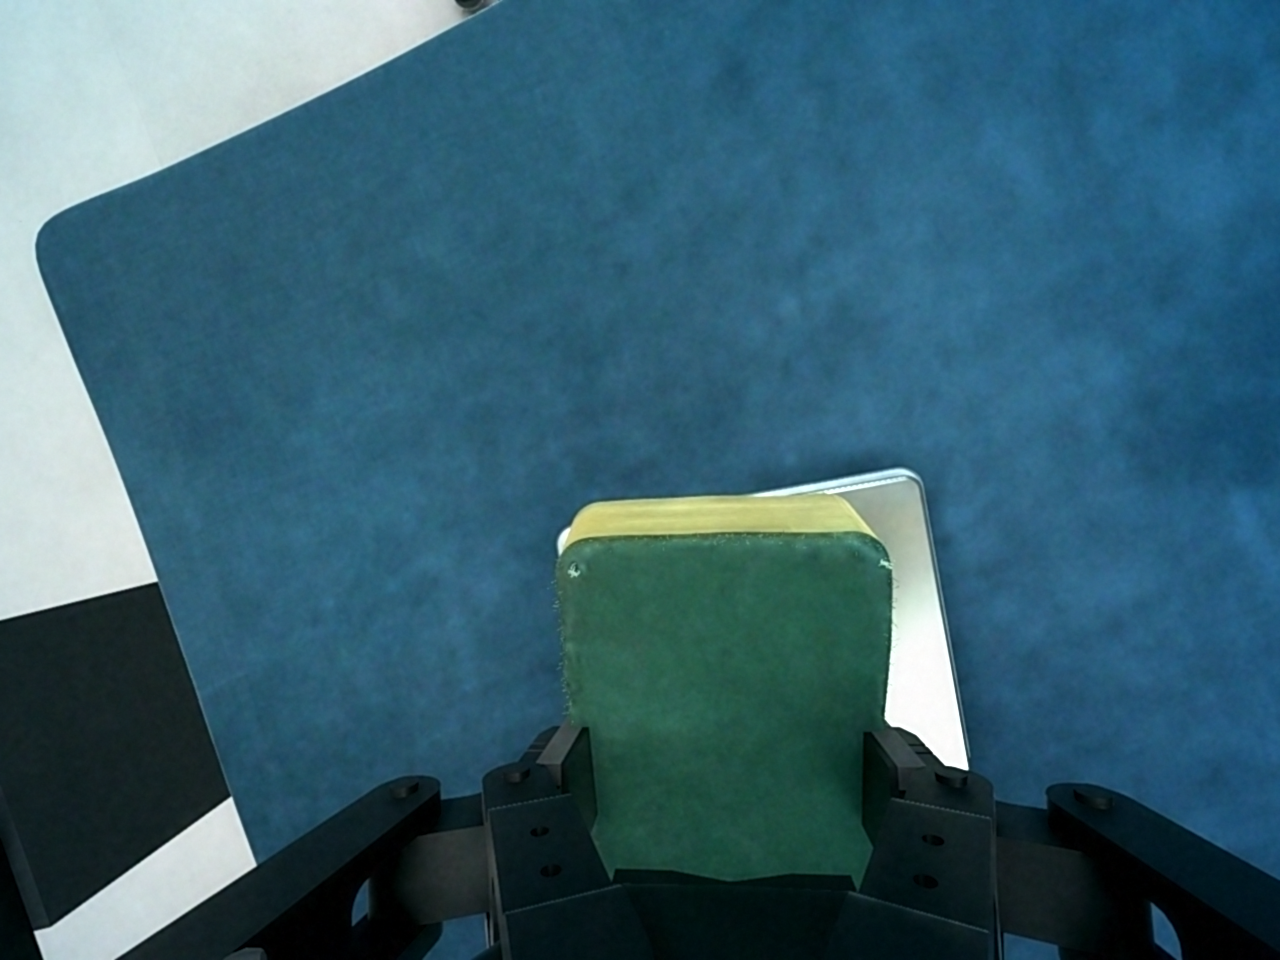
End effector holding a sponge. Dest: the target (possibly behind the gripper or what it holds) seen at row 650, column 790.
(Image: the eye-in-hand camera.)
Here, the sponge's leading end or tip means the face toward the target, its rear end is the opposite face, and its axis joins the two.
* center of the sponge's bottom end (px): (717, 694)
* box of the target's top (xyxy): [615, 471, 975, 813]
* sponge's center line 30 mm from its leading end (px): (717, 776)
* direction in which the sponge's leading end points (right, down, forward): [0.13, -0.23, 0.96]
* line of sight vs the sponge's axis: 33°
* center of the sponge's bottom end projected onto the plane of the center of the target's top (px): (718, 644)
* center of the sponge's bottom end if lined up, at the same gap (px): (807, 703)
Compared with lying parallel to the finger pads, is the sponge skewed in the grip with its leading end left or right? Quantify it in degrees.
right, 2°
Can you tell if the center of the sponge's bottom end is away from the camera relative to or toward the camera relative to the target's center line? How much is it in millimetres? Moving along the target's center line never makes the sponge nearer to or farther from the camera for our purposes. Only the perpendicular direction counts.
toward, 5 mm
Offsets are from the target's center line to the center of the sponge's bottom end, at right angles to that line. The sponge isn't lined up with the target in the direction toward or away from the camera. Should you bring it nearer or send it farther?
Farther
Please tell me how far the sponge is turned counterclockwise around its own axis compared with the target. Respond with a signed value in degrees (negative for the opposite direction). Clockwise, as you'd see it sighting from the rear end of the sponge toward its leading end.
-8
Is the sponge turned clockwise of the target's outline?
Yes.
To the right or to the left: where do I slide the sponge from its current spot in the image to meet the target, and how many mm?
To the right, 23 mm
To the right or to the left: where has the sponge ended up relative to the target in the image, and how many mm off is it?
To the left, 23 mm
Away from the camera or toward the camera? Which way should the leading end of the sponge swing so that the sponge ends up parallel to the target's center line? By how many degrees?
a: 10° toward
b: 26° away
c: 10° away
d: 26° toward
c
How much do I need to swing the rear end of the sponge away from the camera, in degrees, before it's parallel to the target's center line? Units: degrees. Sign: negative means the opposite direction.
-10
